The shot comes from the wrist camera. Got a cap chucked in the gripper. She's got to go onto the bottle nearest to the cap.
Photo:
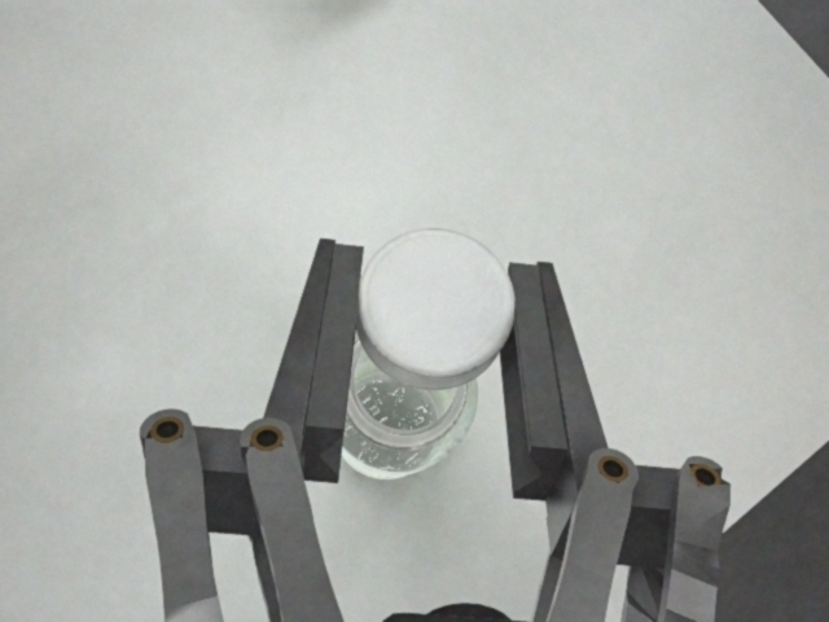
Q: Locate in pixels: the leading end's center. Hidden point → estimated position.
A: (431, 315)

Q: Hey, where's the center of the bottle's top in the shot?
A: (406, 377)

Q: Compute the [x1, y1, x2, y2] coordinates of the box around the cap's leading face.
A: [354, 245, 507, 390]

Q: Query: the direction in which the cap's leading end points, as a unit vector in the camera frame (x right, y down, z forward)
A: [-0.09, 0.33, 0.94]

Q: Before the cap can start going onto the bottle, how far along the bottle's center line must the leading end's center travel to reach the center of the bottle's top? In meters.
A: Can't tell exactly when looking along the axis: about 0.0180 to 0.0410 m. A side view would settle it.

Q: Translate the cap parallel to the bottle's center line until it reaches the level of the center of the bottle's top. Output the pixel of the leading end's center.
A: (421, 339)

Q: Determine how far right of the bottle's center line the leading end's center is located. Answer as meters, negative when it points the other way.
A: 0.0046

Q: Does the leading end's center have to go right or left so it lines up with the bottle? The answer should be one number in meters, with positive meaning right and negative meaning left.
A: -0.0046

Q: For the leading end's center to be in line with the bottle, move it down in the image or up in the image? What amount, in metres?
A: down, 0.0119 m
